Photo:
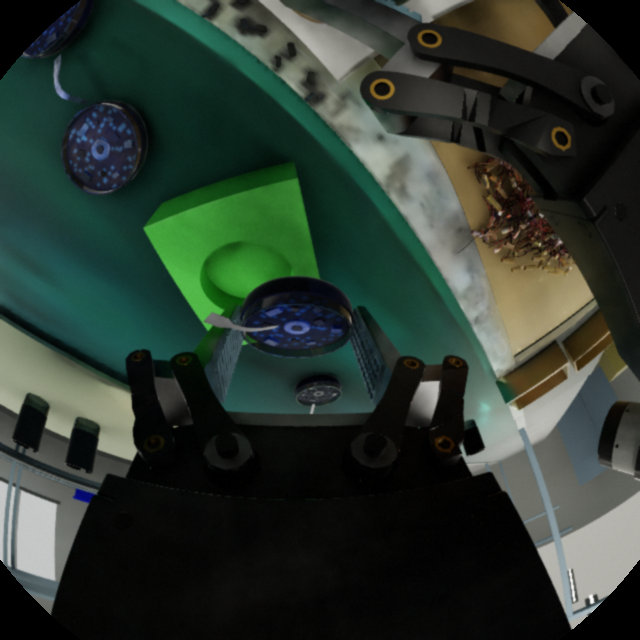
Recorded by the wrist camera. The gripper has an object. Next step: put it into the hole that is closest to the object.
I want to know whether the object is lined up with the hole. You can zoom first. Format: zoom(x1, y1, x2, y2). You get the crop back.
zoom(110, 150, 450, 490)
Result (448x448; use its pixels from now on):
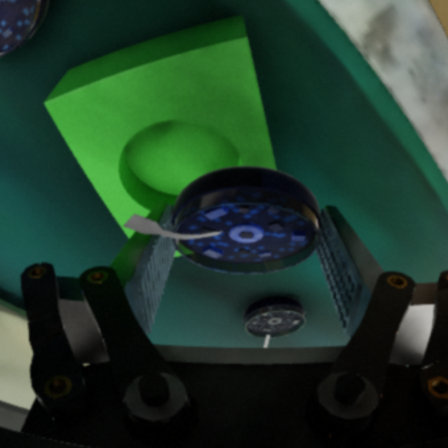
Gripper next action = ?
Tilt the object's tail end 4° to the right and 12° toward the viewer, pivoting on its leading end. Move the object 33.0 mm to the left and 7.5 mm away from the viewer. Then push it straight in.
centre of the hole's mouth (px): (180, 174)
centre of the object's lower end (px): (246, 205)
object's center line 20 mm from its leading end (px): (246, 244)
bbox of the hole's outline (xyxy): [118, 120, 242, 217]
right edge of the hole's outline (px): (242, 173)
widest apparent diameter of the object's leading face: 130 px
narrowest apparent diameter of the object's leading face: 75 px
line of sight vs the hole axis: 40°
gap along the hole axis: 32.3 mm
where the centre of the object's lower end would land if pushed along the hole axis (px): (242, 162)
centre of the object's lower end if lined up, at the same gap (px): (176, 217)
